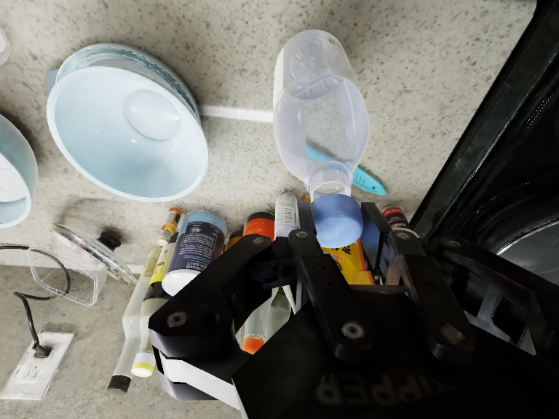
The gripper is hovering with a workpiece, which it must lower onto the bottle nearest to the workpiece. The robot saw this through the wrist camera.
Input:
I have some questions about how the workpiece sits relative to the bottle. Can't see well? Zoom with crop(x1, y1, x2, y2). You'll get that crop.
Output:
crop(280, 170, 380, 270)
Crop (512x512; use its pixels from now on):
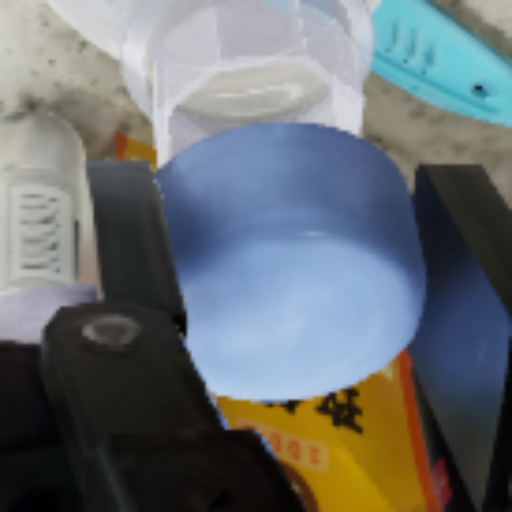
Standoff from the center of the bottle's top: 17 mm
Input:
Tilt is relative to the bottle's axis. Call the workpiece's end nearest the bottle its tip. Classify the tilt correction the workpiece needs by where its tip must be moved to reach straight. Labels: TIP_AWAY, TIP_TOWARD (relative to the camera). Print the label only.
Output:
TIP_AWAY
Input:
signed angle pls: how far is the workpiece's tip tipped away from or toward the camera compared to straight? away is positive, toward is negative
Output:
-2°
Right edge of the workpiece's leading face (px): (410, 199)
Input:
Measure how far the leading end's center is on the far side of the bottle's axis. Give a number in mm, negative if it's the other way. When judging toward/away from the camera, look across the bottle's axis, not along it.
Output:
-2
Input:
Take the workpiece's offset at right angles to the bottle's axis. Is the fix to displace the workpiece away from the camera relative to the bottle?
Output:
Yes
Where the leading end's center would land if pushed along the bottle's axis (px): (253, 123)
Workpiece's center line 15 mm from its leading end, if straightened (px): (284, 318)
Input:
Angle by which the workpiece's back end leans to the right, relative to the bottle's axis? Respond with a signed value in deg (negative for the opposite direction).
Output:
0
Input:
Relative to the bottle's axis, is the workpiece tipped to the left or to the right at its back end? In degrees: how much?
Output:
0°
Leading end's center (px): (269, 221)
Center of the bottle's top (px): (258, 135)
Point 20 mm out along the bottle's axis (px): (277, 250)
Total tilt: 2°
